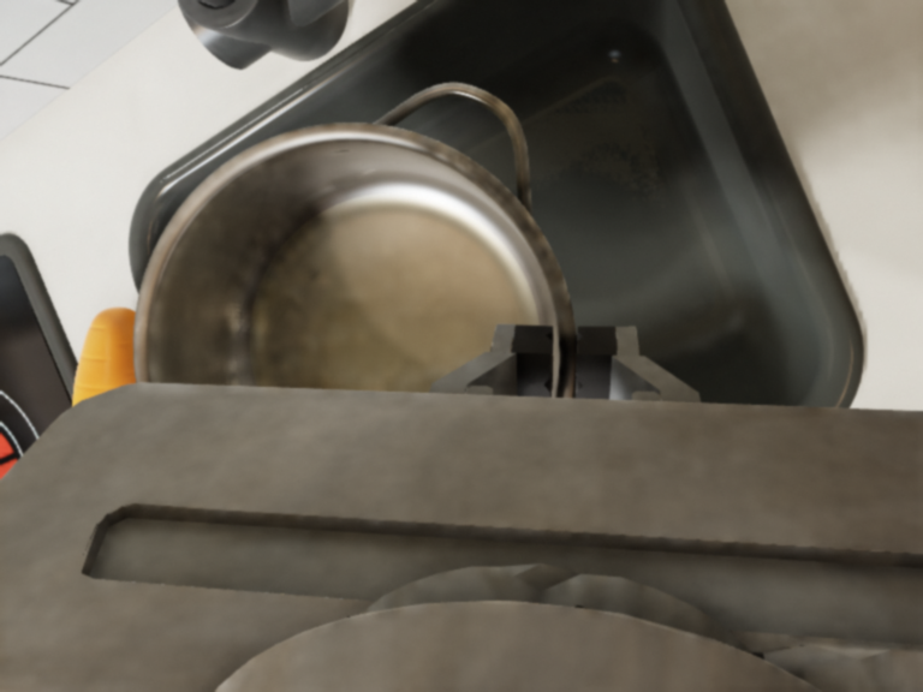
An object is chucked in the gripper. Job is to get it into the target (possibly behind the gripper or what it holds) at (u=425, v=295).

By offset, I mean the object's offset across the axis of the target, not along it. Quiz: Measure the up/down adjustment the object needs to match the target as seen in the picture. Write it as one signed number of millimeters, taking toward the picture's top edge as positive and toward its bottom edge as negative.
+12.2 mm
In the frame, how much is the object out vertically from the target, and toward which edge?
12.2 mm, toward the bottom edge
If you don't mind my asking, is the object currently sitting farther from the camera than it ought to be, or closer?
farther
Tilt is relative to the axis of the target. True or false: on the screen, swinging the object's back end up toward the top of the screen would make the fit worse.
True
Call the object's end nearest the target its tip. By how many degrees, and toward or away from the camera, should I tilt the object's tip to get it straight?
14 degrees, toward the camera.
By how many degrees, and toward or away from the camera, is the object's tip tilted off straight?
14 degrees, away from the camera.
